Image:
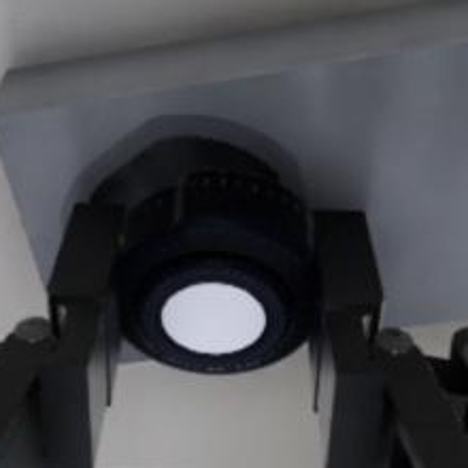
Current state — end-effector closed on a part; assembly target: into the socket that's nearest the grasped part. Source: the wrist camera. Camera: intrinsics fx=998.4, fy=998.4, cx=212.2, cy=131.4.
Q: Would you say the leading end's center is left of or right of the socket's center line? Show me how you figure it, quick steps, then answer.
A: Leading end at [218, 250], socket at [189, 232]
Gap along the axis ≈ 4.9 mm
Pushed straight in, it lands at [219, 231]
Its miss has a component of 29.1 px right
Scale that way ≈ 6.84 px/mm
Offset = 29.1 / 6.84 = 4.3 mm
Answer: Right
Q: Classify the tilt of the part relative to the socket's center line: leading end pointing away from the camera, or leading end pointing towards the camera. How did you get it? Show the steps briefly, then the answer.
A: Leading end at [218, 250]
10 mm back along its center line: [216, 303]
If it were straight, that would be at [217, 294]
The difference has a component of 9.5 px away from the camera
At about 5.97 px/mm, that's 9.5 / 5.97 = 1.6 mm
Its rear end leans asin(1.6 / 10) = 9° that way, so its leading end points towards the camera
Answer: Towards
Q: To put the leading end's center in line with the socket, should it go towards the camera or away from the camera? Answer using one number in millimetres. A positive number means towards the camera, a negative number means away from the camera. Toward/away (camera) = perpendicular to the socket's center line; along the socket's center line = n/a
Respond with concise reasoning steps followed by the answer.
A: Leading end at [218, 250], socket at [189, 232]
Gap along the axis ≈ 4.9 mm
Pushed straight in, it lands at [219, 231]
Its miss has a component of 3.3 px towards the camera
Scale that way ≈ 5.67 px/mm
Offset = 3.3 / 5.67 = 0.6 mm
Answer: -0.6
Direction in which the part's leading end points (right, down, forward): [0.04, -0.61, 0.79]
